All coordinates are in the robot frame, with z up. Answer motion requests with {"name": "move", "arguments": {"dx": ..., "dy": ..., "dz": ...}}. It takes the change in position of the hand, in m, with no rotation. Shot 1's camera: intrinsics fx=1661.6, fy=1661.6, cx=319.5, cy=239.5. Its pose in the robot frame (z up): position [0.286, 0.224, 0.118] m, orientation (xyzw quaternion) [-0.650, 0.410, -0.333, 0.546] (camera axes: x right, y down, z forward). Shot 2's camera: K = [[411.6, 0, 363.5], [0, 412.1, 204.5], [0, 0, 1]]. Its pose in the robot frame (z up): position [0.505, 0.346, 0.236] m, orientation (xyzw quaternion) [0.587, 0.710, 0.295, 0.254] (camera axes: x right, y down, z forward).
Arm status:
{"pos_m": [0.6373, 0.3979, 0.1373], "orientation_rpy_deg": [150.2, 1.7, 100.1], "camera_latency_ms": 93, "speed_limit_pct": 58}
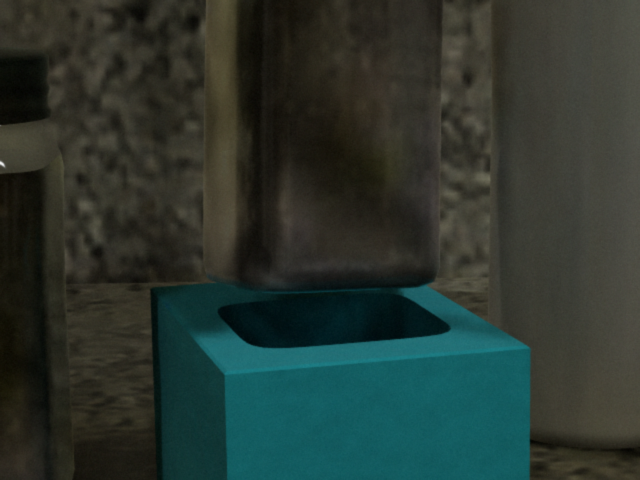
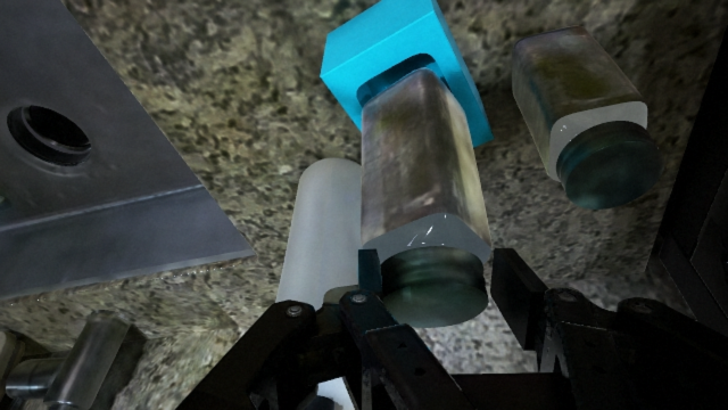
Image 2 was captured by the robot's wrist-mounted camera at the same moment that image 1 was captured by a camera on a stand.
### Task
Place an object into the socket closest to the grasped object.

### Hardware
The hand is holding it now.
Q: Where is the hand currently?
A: [0.6373, 0.3979, 0.1373]

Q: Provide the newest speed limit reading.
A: 58%

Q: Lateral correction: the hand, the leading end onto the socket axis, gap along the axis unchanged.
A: {"name": "move", "arguments": {"dx": 0.0008, "dy": -0.0025, "dz": 0.0000}}
